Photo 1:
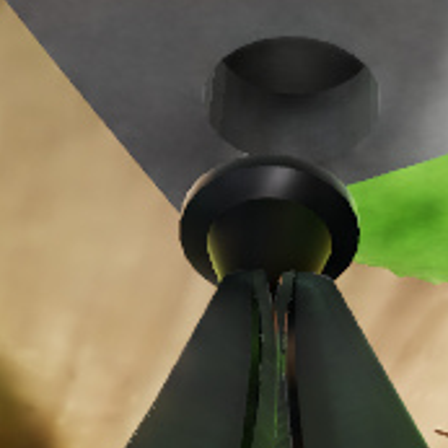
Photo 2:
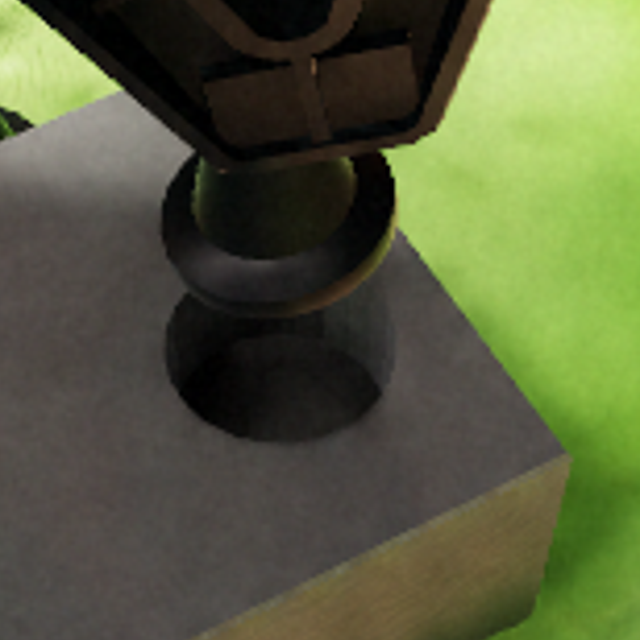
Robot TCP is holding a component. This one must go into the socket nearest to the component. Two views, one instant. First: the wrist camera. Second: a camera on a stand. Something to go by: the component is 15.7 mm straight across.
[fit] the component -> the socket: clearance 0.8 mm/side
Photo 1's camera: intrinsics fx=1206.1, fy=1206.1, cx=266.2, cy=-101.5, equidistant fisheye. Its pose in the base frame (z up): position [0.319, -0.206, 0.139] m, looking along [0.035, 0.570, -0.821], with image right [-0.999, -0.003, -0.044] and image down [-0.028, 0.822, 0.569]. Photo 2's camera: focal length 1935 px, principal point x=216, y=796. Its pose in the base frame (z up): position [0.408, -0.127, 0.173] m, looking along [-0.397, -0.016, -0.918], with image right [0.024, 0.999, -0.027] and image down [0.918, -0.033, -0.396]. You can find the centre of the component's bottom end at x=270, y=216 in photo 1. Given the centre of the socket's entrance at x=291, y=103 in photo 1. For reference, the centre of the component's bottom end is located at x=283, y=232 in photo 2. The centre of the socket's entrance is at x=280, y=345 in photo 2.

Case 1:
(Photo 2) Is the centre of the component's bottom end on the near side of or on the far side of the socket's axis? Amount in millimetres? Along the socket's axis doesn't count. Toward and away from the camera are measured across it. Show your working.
Photo 2: leading end at x=283, y=232, socket at x=280, y=345
Photo 1: leading end at x=270, y=216, socket at x=291, y=103
Let g be the gap along the axis, d the offset away from photo 2's camera, and s the offset to the right in photo 2
s ≈ 0.1 mm
In photo 2 it looks 7.4 mm out along the axis: 0.6 g + 0.8 d = 7.4
In photo 1 it looks -1.5 mm across the axis (right is positive): 1.0 d - 0.03 s = -1.5
Solving: g = 14.3 mm, d = -1.5 mm
Answer: 1.5 mm to the near side

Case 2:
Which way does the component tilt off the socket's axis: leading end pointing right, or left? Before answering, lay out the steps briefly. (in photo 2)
Leading end at x=283, y=232
10 mm back along its center line: x=257, y=127
If it were straight, that would be at x=283, y=126
The difference has a component of 26.2 px left
At about 16.0 px/mm, that's 26.2 / 16.0 = 1.6 mm
Its rear end leans asin(1.6 / 10) = 9° that way, so its leading end points right
Answer: Right

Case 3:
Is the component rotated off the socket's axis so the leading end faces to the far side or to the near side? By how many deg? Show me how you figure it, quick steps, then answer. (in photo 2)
Leading end at x=283, y=232
10 mm back along its center line: x=257, y=127
If it were straight, that would be at x=283, y=126
The difference has a component of 1.4 px to the far side
At about 12.4 px/mm, that's 1.4 / 12.4 = 0.1 mm
Its rear end leans asin(0.1 / 10) = 1° that way, so its leading end points to the near side
Answer: 1 degree to the near side
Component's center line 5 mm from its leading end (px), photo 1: x=268, y=254
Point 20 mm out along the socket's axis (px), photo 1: x=284, y=265
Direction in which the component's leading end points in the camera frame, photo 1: [0.03, -0.43, 0.90]
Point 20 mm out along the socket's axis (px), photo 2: x=281, y=158
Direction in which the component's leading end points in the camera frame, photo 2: [0.19, 0.40, 0.90]
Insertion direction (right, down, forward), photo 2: [0.03, 0.40, 0.92]
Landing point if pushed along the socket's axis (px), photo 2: x=282, y=362
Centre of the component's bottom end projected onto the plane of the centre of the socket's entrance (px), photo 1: x=276, y=103

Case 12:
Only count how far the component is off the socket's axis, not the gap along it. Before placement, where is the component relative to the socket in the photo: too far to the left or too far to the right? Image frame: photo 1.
It's too far to the left.

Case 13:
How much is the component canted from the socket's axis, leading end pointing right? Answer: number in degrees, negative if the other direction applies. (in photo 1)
-1

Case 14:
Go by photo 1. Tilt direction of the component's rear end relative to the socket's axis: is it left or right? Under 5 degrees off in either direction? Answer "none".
none
